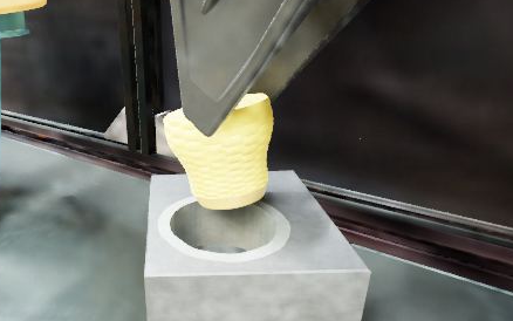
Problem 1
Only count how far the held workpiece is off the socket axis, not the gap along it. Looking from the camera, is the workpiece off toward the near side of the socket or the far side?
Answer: Far side
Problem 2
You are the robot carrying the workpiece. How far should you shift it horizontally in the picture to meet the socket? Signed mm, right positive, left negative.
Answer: -3 mm
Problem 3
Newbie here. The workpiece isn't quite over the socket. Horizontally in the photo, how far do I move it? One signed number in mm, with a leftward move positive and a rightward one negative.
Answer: +3 mm
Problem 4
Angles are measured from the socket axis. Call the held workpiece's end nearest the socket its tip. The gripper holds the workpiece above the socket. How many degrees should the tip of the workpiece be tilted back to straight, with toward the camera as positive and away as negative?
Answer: -5.7°
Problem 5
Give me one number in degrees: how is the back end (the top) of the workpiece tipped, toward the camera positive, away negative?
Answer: -5.7°
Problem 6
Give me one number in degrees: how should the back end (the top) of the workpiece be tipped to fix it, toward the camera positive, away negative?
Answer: +5.7°
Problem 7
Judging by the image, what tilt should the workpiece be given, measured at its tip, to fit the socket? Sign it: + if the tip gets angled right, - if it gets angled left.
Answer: -11.6°
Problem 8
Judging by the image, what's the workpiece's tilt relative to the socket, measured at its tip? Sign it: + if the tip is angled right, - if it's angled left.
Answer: 11.6°
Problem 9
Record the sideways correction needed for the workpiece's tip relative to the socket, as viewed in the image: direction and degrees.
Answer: Left, 11.6°
